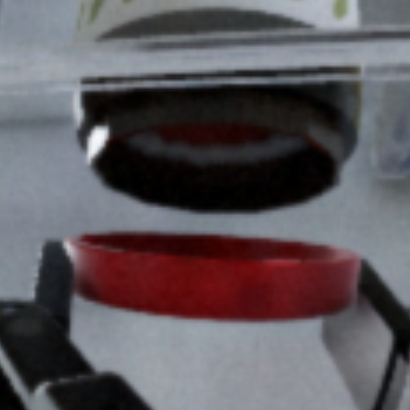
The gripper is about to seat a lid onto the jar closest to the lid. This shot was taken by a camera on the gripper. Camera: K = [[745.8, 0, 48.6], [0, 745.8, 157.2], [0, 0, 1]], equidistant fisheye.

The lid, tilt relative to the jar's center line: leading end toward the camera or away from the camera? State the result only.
Toward

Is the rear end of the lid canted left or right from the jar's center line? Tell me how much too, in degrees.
0°

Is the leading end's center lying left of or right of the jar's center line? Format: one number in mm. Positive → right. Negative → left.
0

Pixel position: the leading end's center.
(213, 245)

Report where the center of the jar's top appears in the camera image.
(216, 175)

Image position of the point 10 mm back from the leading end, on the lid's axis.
(209, 290)

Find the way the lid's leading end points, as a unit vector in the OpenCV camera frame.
[0.05, -1.00, 0.02]

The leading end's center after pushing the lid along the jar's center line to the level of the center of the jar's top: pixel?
(216, 176)

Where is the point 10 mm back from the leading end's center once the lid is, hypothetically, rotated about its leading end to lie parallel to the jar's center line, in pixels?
(210, 290)

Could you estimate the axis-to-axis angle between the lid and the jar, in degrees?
20
